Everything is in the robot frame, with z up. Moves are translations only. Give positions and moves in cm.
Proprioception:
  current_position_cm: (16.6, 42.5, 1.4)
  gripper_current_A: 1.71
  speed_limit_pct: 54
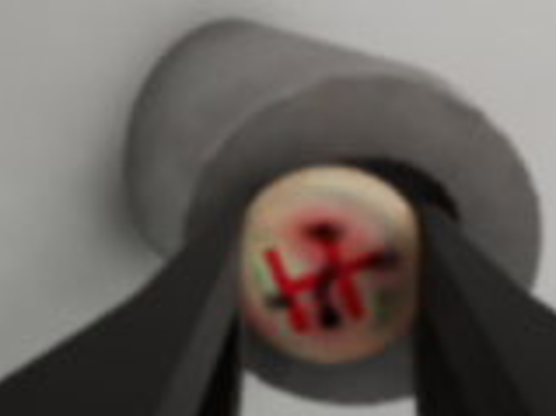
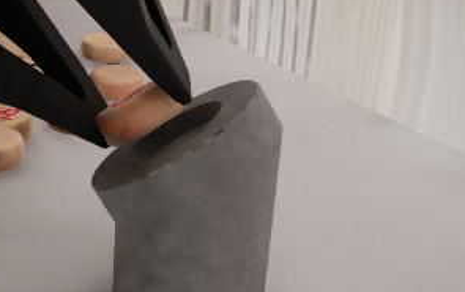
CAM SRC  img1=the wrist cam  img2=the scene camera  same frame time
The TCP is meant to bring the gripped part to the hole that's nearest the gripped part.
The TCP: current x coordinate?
16.6 cm
